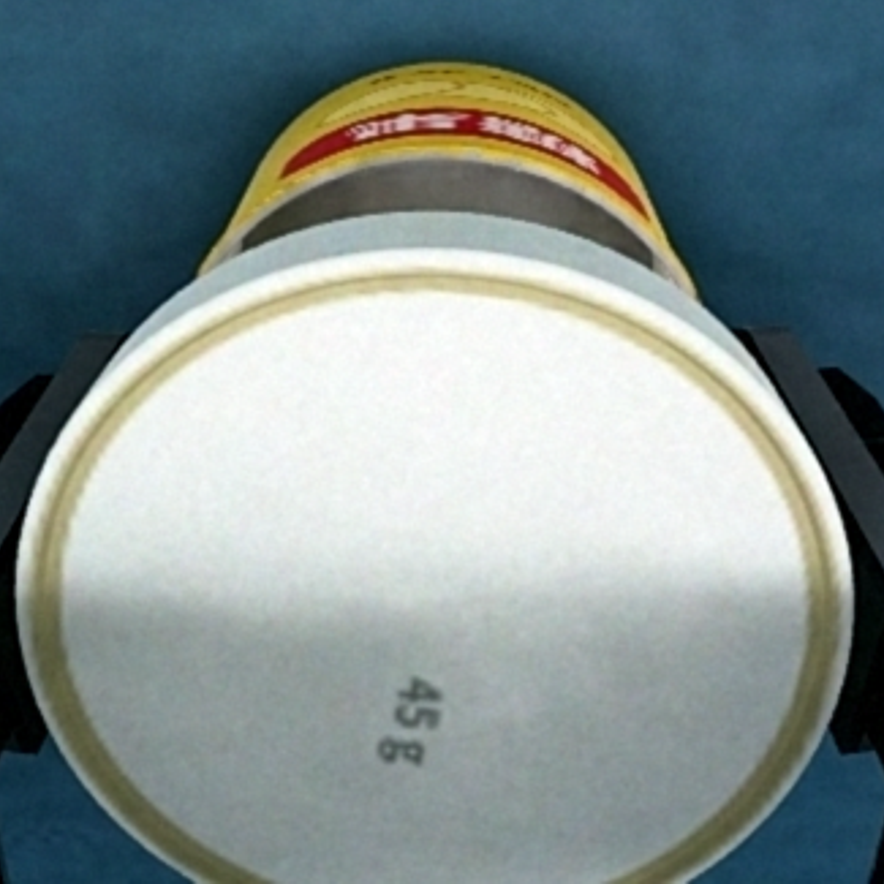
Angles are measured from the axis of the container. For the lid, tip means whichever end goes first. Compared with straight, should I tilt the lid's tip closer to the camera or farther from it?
Closer to the camera.
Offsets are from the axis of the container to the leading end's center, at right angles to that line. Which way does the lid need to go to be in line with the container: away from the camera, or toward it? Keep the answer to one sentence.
It needs to go away from the camera.
